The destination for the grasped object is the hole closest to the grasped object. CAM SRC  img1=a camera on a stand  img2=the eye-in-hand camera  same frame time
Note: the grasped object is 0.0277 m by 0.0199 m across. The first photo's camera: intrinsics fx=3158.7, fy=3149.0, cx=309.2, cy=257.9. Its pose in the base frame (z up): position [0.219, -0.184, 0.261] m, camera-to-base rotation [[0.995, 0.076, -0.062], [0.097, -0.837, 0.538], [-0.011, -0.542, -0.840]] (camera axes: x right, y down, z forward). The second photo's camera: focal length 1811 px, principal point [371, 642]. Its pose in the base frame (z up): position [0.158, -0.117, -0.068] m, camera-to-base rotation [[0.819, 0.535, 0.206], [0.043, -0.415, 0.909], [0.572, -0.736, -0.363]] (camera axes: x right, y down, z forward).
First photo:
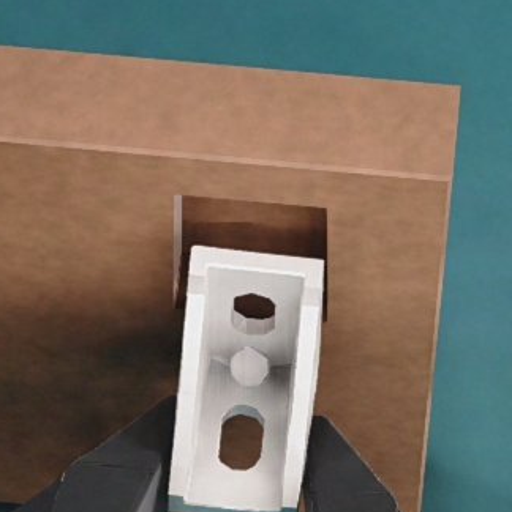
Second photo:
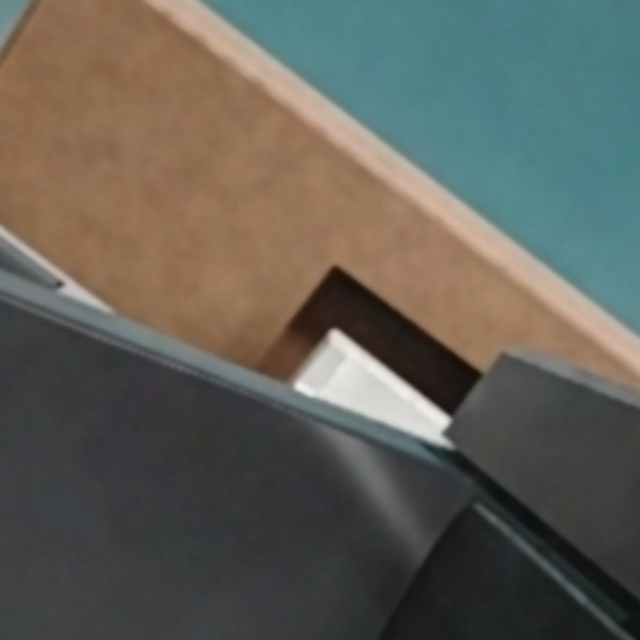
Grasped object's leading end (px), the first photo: [254, 305]
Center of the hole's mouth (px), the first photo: [250, 260]
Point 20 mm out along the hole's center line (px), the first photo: [235, 378]
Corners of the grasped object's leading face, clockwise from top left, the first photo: [187, 244], [327, 259], [318, 362], [185, 348]
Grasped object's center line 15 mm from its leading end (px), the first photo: [243, 393]
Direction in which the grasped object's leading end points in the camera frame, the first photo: [0.10, -0.83, 0.56]
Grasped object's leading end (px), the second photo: [322, 490]
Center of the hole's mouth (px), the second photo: [331, 444]
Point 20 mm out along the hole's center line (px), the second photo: [317, 512]
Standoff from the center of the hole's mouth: 6.0 mm
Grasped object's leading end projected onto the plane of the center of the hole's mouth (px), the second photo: [326, 471]
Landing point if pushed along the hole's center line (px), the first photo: [259, 270]
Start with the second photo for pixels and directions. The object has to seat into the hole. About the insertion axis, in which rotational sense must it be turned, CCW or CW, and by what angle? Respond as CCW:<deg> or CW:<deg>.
CCW:1.5
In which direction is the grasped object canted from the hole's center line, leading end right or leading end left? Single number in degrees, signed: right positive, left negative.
-0.6
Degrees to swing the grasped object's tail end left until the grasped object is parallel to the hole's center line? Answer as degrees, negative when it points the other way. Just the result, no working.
0.6
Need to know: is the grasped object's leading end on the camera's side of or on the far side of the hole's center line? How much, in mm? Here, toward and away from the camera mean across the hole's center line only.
3.0 mm to the far side
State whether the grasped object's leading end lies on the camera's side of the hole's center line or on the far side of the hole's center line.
Far side
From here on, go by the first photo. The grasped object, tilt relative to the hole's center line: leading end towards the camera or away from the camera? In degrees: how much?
1.2° away
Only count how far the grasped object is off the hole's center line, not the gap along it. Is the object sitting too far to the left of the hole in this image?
No
